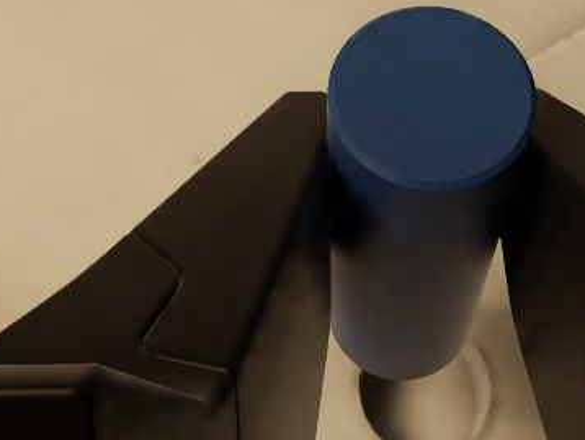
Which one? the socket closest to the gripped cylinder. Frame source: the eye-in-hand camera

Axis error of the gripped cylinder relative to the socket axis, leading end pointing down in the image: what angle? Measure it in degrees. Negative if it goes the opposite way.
9
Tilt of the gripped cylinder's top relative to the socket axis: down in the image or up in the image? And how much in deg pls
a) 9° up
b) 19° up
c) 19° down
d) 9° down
a
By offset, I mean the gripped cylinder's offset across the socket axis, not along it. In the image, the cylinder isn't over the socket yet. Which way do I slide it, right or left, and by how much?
Right, 5.0 mm
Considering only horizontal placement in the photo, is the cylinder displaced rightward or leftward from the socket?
It's displaced leftward.
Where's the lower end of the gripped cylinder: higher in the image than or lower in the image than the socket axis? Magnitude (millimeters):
higher, 5.1 mm
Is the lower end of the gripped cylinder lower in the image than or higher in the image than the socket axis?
higher
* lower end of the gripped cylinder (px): (399, 307)
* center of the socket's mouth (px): (424, 387)
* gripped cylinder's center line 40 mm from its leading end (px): (424, 144)
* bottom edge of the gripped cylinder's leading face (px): (402, 381)
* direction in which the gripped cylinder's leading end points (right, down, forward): [-0.01, 0.57, 0.82]
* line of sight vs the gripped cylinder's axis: 19°
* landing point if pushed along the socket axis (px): (385, 346)
